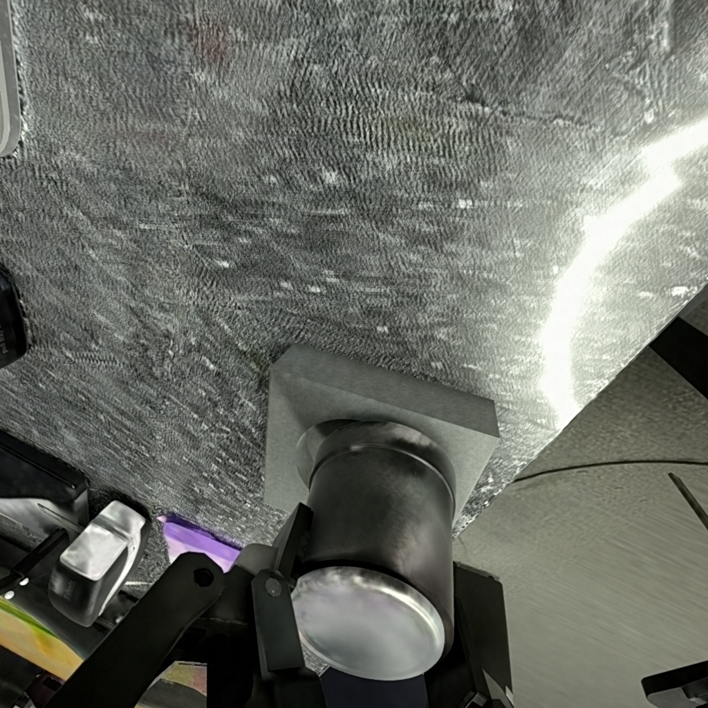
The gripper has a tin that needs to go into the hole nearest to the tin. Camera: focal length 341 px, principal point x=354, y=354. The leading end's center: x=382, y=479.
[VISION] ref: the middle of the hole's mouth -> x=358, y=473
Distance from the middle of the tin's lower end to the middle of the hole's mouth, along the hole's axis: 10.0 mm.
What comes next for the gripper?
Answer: Swing the tin's back end 3° left and 6° to the far side, pivoting on its leading end. Move the tin 13.3 mm left and 13.2 mm to the far side. Then guide it straight in.
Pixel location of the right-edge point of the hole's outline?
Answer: x=425, y=496
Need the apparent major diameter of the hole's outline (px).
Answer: 139 px
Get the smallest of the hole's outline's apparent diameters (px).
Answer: 94 px
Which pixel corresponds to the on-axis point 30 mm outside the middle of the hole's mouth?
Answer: x=343, y=518
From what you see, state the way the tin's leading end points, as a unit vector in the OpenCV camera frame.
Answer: [0.19, -0.38, 0.90]
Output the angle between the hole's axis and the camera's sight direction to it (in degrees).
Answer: 49°
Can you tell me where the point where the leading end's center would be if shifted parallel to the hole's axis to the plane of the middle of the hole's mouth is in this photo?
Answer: x=385, y=465
